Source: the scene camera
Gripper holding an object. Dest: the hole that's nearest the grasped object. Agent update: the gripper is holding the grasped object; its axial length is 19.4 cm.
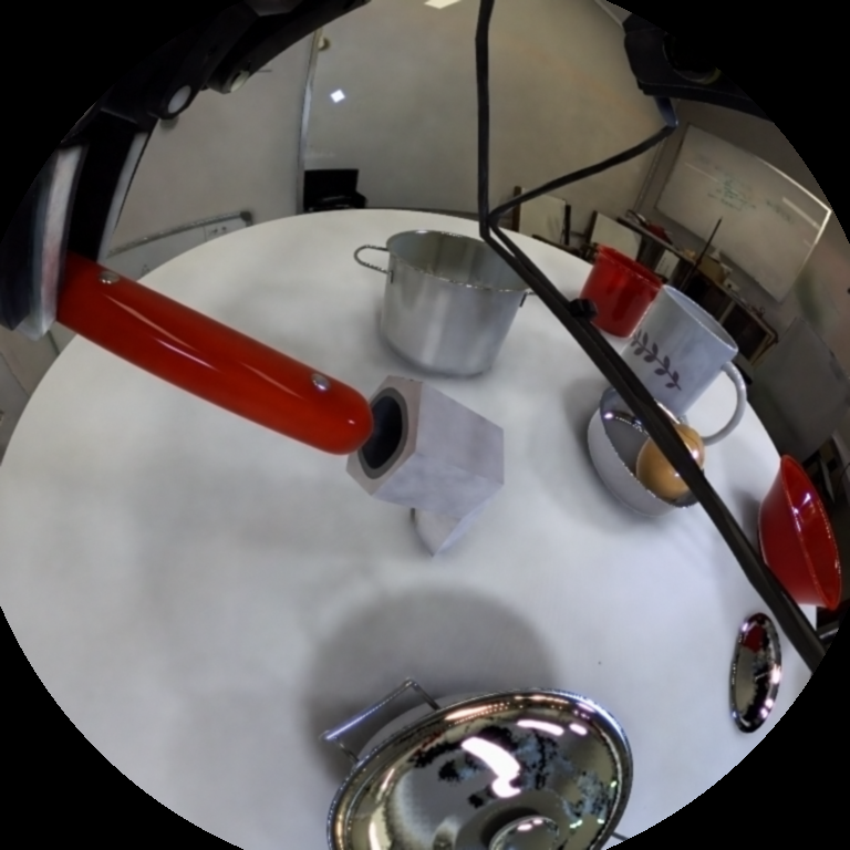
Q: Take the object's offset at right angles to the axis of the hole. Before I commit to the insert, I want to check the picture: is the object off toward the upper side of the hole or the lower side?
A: It's off toward the lower side in the picture.

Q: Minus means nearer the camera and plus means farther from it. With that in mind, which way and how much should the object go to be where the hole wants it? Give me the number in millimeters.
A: +3.6 mm

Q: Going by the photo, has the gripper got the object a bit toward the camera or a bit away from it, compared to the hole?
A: A bit toward the camera, 3.6 mm.
